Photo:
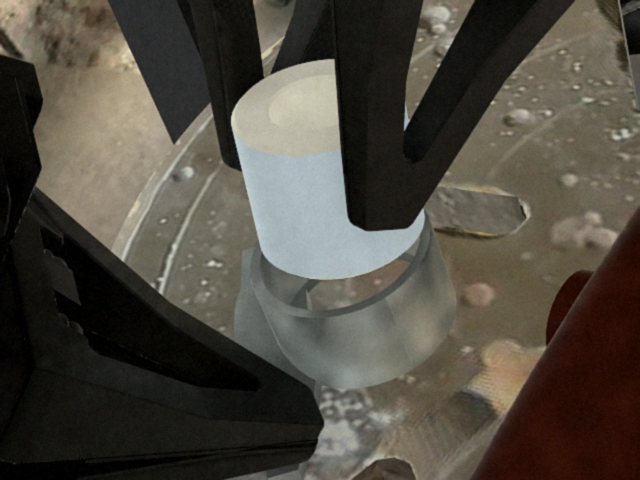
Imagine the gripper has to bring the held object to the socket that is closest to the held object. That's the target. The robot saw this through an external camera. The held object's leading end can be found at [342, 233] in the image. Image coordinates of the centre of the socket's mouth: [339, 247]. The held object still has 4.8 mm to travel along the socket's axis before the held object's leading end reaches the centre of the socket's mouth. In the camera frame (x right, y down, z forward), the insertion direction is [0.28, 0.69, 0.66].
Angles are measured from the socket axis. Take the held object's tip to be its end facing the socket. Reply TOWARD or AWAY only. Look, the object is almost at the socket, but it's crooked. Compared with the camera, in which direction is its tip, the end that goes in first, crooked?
TOWARD
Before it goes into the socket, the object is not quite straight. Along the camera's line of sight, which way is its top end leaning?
Away from the camera
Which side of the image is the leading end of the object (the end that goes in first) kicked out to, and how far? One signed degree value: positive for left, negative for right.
8°
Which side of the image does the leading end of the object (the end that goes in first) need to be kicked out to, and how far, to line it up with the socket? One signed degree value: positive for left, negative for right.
-8°
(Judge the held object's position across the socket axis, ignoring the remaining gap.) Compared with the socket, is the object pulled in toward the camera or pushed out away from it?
Pulled in
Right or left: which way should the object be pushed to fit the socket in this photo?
It should be pushed to the left.
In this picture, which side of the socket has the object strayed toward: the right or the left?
It has strayed toward the right.
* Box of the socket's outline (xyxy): [259, 189, 420, 310]
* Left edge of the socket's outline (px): [261, 278]
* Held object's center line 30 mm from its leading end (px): [317, 111]
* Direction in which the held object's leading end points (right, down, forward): [0.17, 0.80, 0.57]
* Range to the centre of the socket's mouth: 36.7 cm
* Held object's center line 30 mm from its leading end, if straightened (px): [300, 126]
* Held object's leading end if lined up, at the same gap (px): [333, 232]
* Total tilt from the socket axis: 10°
